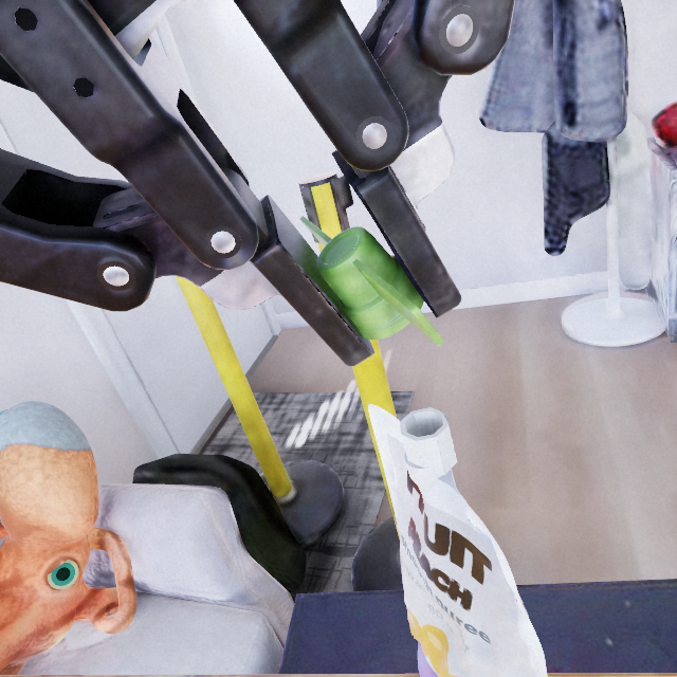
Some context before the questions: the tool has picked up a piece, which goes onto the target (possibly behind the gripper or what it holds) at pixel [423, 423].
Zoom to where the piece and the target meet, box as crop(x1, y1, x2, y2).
crop(200, 110, 560, 470)
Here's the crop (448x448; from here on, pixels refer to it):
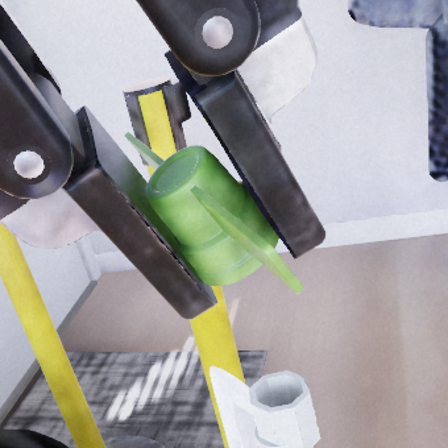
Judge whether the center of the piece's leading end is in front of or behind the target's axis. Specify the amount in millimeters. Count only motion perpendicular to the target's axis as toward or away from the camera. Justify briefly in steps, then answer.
Bottom at [239, 248], target at [278, 390]
Gap along the axis ≈ 30.3 mm
Pushed straight on, it lands at [272, 378]
Its miss has a component of 13.0 px away from the viewer
Scale that way ≈ 3.12 px/mm
Offset = 13.0 / 3.12 = 4.2 mm
=> behind, 4.2 mm
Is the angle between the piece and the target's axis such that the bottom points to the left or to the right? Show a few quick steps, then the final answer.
Bottom at [239, 248]
20 mm back along its center line: [173, 171]
If it were straight, that would be at [212, 144]
The difference has a component of 44.6 px to the left
At about 6.0 px/mm, that's 44.6 / 6.0 = 7.4 mm
Its upper end leans asin(7.4 / 20) = 22° that way, so its bottom points to the right
=> right
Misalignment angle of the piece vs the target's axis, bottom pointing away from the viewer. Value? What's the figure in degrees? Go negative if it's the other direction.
10
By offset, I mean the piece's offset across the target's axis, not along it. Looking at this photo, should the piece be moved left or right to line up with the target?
It should be moved right.
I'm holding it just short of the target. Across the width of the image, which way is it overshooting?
To the left.
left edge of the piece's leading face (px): [198, 273]
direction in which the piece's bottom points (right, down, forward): [0.60, 0.61, 0.52]
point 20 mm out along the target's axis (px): [257, 306]
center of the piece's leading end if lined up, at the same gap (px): [245, 257]
